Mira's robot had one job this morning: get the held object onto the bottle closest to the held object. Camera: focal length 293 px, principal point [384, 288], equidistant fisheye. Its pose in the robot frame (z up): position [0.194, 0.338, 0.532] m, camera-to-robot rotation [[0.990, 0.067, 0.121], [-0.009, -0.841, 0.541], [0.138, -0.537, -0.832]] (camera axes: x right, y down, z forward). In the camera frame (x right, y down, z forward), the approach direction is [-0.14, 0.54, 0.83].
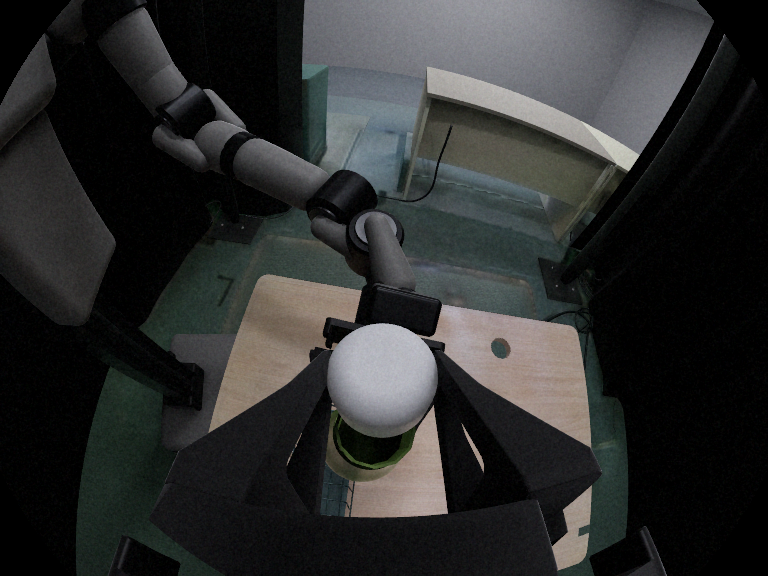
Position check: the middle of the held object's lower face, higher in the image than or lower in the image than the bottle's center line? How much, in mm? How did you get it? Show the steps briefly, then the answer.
Leading end at [381, 390], bottle at [375, 429]
Gap along the axis ≈ 8.8 mm
Pushed straight on, it lands at [379, 394]
Its miss has a component of 34.8 px up in the image
Scale that way ≈ 2.08 px/mm
Offset = 34.8 / 2.08 = 16.7 mm
Final answer: Higher, 16.7 mm
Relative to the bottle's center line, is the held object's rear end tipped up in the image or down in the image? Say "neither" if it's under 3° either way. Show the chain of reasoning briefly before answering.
Leading end at [381, 390]
30 mm back along its center line: [383, 364]
If it were straight, that would be at [393, 371]
The difference has a component of 7.0 px up in the image
At about 2.69 px/mm, that's 7.0 / 2.69 = 2.6 mm
Its rear end leans asin(2.6 / 30) = 5° that way, so its leading end points down in the image
Final answer: Up
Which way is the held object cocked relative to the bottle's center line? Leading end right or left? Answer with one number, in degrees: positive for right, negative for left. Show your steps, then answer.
Leading end at [381, 390]
30 mm back along its center line: [383, 364]
If it were straight, that would be at [393, 371]
The difference has a component of 9.7 px left
At about 2.82 px/mm, that's 9.7 / 2.82 = 3.4 mm
Its rear end leans asin(3.4 / 30) = 7° that way, so its leading end points right
Final answer: +7
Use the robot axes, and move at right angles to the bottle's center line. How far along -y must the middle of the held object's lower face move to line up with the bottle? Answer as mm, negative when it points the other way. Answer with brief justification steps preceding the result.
Move right ≈ -1.6 mm, along [1.00, -0.01, 0.00]
Move down in the image ≈ 16.8 mm, along [-0.01, -1.00, 0.00]
y: -1.6 × -0.01 + 16.8 × -1.0 = -16.8 mm
Final answer: +16.8
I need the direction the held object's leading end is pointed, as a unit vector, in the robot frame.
[0.11, -0.09, -0.99]
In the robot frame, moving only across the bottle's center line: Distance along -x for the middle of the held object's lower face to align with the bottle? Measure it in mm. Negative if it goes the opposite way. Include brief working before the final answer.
Move right ≈ -1.6 mm, along [1.00, -0.01, 0.00]
Move down in the image ≈ 16.8 mm, along [-0.01, -1.00, 0.00]
x: -1.6 × 1.0 + 16.8 × -0.01 = -1.8 mm
Final answer: +1.8
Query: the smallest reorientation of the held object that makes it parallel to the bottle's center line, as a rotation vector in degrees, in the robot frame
[5, 7, 0]
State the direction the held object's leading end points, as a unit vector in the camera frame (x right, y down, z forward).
[-0.02, 0.61, 0.79]
